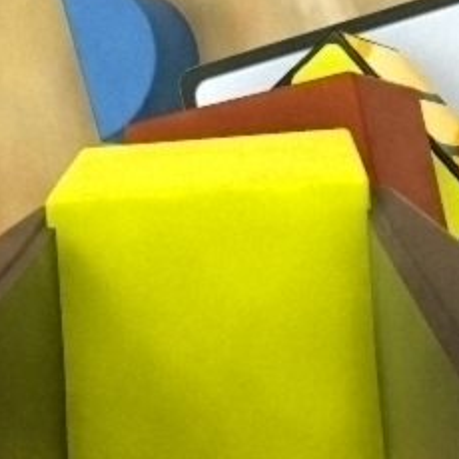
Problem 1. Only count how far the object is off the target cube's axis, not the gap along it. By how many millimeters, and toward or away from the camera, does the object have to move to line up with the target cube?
0.9 mm toward the camera.
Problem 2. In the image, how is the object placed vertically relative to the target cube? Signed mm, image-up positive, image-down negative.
-4.3 mm
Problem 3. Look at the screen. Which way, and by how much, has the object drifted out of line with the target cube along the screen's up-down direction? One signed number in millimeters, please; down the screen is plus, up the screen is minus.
+4.3 mm
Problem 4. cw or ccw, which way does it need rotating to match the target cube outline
ccw
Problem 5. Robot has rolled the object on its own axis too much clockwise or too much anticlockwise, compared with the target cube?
clockwise
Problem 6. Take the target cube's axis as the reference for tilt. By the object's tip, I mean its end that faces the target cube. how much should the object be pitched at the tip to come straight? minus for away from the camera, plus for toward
+19.4°
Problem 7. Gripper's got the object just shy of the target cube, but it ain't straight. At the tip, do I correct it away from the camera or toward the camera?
Toward
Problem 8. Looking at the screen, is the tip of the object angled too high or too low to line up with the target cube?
Too high
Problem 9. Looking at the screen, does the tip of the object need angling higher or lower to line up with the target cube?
Lower
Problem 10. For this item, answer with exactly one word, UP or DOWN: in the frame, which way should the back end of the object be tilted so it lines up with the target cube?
UP
